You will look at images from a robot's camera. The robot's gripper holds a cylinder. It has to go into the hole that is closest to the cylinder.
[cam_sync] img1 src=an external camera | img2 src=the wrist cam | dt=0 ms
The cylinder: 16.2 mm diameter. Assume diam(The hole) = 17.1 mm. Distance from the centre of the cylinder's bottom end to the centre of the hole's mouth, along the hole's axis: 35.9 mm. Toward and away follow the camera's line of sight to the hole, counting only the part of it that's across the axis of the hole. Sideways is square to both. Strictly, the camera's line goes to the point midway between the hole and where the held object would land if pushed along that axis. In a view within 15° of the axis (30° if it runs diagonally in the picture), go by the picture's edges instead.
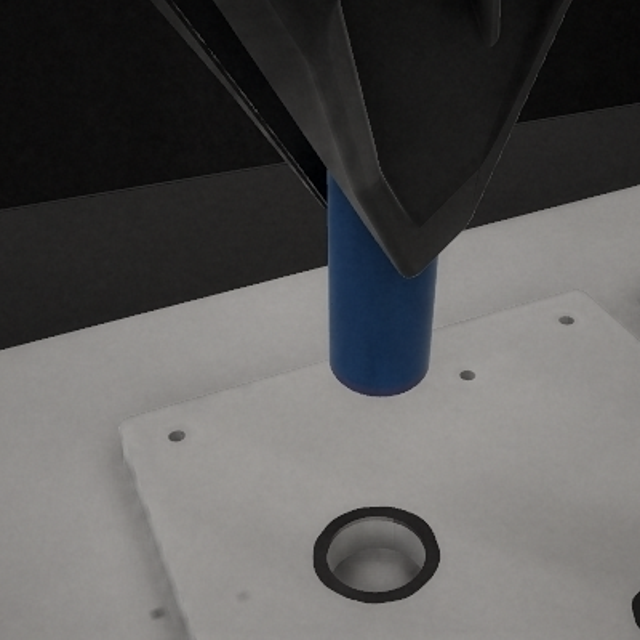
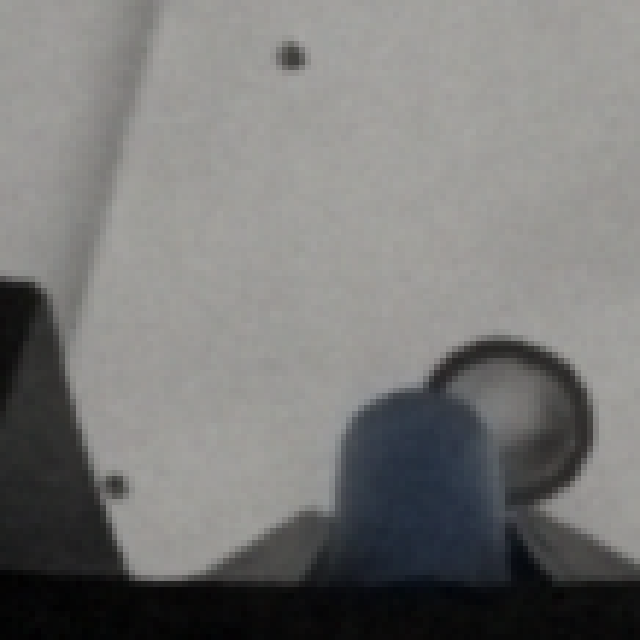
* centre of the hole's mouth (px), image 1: (375, 553)
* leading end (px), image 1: (379, 360)
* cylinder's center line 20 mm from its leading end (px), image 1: (382, 268)
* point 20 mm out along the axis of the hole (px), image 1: (372, 465)
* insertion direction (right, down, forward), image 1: [0.04, 0.85, 0.52]
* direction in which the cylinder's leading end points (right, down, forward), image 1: [0.00, 0.74, 0.67]
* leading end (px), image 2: (417, 459)
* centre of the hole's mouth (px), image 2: (504, 426)
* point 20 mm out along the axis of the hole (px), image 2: (482, 470)
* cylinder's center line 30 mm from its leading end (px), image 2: (419, 572)
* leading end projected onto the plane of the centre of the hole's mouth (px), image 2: (466, 381)
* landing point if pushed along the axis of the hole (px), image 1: (384, 522)
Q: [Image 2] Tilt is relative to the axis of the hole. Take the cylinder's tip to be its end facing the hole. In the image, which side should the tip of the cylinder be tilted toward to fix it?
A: Right
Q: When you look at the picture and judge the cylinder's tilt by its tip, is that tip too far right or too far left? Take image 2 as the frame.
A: The tip is too far left.
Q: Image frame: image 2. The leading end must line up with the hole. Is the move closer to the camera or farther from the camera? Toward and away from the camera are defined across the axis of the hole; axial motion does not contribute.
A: farther
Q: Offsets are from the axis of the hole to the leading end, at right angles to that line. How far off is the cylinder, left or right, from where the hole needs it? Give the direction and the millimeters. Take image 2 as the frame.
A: 6.7 mm left
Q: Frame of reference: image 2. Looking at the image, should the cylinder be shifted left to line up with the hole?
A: No
